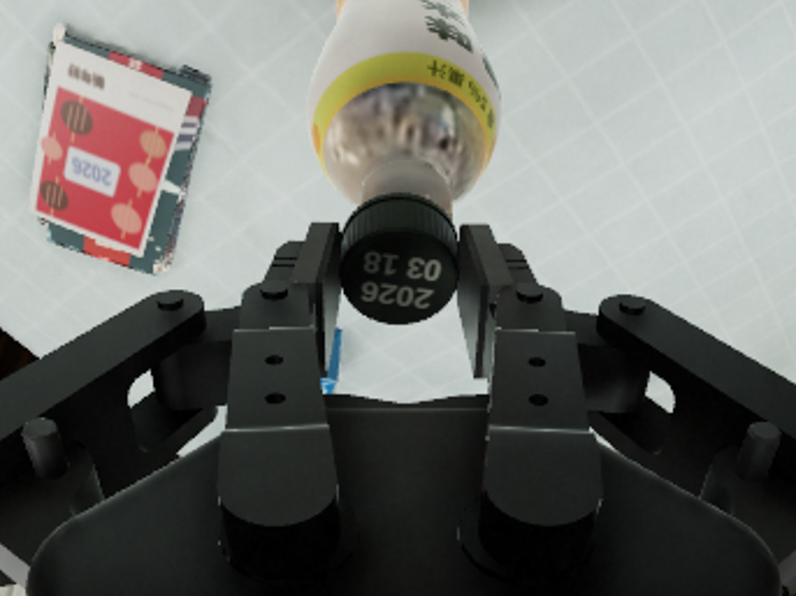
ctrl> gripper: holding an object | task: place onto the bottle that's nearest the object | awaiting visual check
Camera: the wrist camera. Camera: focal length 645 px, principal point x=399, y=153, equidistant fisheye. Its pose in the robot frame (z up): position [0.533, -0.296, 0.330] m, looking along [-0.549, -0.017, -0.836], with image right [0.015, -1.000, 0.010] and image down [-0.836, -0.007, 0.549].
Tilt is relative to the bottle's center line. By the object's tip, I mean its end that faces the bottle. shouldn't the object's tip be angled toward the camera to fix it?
yes
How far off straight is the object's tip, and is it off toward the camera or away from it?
9.3°, away from the camera
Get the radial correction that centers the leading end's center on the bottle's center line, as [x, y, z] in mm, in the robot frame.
[0.1, -2.0, 0.0]
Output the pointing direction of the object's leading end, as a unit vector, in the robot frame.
[-0.16, -0.01, -0.99]
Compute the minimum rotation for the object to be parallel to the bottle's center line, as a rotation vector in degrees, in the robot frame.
[1, -9, 0]
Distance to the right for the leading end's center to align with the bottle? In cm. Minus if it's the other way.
0.20
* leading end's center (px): x=399, y=244
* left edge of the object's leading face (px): x=340, y=245
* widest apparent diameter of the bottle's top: 94 px
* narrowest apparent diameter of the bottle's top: 71 px
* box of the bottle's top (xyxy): [359, 193, 453, 264]
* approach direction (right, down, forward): [-0.01, -0.55, 0.84]
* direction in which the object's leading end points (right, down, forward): [0.00, -0.41, 0.91]
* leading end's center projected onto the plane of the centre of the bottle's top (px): x=399, y=230
